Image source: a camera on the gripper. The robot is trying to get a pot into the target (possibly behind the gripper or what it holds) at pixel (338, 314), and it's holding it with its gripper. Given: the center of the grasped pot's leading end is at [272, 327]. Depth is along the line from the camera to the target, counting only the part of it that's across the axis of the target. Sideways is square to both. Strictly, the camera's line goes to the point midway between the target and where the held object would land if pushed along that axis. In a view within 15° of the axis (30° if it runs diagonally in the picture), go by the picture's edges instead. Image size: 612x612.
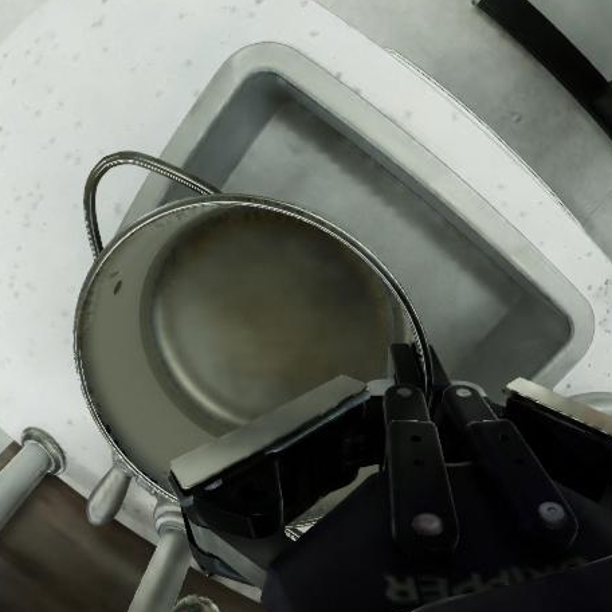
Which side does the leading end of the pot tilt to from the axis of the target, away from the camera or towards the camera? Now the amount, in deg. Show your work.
Leading end at [272, 327]
50 mm back along its center line: [244, 377]
If it were straight, that would be at [244, 380]
The difference has a component of 3.1 px towards the camera
At about 2.36 px/mm, that's 3.1 / 2.36 = 1.3 mm
Its tail end leans asin(1.3 / 50) = 1° that way, so its leading end points away from the camera
=> away, 1 degree
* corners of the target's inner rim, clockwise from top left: [257, 58], [580, 330], [400, 501], [106, 296]
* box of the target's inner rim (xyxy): [106, 58, 580, 501]
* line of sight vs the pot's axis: 24 degrees
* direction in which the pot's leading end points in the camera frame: [0.04, -0.31, 0.95]
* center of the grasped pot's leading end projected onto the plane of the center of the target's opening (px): [285, 303]
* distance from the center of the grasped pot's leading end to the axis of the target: 28.6 mm
